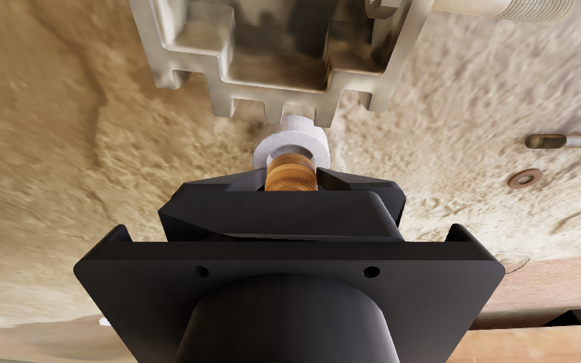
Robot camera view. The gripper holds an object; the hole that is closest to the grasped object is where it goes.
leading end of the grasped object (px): (291, 171)
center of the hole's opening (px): (291, 164)
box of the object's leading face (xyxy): [267, 152, 314, 189]
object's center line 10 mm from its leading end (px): (291, 181)
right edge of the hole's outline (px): (315, 164)
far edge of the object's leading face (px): (290, 189)
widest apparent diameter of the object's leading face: 47 px
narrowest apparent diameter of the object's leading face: 37 px
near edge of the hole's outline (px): (291, 144)
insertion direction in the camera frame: [0.02, -0.72, 0.70]
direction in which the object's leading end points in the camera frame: [0.00, -0.66, 0.76]
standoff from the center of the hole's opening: 5.9 mm
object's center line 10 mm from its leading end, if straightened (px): (291, 182)
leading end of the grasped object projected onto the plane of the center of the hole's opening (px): (291, 166)
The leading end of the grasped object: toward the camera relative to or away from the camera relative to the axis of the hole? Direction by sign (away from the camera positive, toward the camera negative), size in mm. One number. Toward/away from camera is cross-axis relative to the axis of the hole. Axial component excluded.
2.0
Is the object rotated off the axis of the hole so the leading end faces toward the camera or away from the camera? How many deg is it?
4.7° away
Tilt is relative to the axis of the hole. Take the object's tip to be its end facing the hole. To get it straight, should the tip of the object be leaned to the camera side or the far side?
Lean it 4.7° to the camera side.
